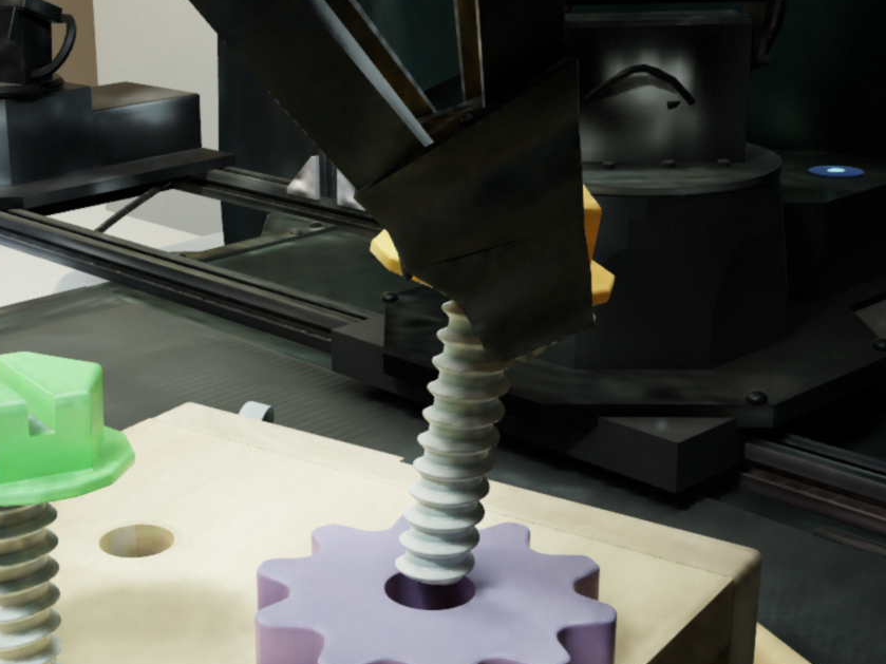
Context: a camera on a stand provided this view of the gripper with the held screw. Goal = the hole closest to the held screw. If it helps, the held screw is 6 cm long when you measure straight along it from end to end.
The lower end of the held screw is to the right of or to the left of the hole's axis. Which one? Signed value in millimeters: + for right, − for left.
0

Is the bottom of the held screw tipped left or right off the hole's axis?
left

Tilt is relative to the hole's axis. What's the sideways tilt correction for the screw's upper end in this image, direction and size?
Left, 9.8°

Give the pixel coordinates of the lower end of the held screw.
(429, 572)

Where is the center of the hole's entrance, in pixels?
(430, 587)

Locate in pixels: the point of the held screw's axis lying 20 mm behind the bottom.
(453, 447)

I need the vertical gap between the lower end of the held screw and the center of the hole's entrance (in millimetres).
2

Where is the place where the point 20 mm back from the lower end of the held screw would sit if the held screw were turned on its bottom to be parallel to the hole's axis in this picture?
(429, 446)

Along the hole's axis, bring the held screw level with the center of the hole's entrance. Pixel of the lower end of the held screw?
(429, 586)
